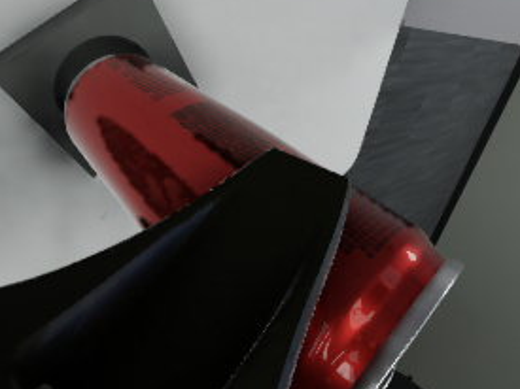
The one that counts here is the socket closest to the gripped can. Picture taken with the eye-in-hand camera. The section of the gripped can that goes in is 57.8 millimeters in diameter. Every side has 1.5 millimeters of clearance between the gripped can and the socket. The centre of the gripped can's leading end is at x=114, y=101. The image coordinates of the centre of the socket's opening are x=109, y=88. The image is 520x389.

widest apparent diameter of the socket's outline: 105 px
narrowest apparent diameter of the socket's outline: 97 px
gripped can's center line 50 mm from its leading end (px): x=166, y=149
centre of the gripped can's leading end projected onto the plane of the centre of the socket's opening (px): x=102, y=89
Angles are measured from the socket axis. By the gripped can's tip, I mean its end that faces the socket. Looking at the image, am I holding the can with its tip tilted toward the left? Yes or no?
Yes
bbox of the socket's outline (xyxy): [54, 35, 156, 135]
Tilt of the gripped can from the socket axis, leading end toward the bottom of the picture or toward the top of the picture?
up
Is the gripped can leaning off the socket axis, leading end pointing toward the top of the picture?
yes
